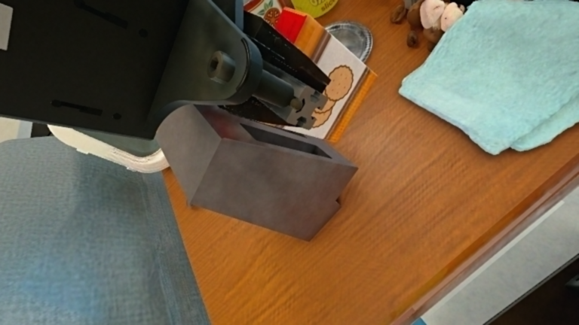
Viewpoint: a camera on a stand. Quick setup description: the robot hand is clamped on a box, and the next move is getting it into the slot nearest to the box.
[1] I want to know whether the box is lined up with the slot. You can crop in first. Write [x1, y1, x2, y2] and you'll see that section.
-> [190, 0, 420, 230]
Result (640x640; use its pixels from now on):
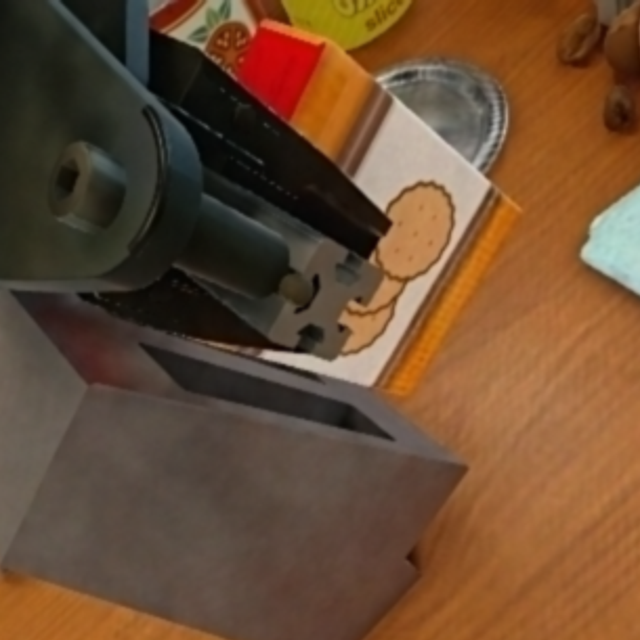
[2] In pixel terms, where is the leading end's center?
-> (294, 355)
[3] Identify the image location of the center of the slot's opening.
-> (286, 399)
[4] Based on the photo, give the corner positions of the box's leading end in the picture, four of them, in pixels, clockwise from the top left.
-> (134, 295), (363, 365), (410, 399), (184, 339)
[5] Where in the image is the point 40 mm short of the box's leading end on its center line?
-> (393, 171)
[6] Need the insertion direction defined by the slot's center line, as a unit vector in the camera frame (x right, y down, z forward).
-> [-0.50, 0.81, 0.30]
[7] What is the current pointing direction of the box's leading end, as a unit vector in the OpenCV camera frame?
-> [-0.46, 0.83, 0.32]
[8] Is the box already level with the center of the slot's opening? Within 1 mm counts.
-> No
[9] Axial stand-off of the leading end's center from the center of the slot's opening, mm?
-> 10 mm
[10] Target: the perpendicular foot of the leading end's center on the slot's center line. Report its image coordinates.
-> (310, 360)
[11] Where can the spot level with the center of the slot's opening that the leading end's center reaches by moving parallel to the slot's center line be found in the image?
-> (270, 395)
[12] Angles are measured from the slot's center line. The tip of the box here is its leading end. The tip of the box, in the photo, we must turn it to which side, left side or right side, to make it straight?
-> left
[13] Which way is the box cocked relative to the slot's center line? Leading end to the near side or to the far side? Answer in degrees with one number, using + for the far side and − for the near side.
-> 1
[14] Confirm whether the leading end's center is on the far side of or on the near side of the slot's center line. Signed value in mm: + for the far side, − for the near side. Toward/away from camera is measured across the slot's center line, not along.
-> -5
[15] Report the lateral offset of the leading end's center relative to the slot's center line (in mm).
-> 6 mm
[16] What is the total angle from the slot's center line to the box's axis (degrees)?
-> 2 degrees
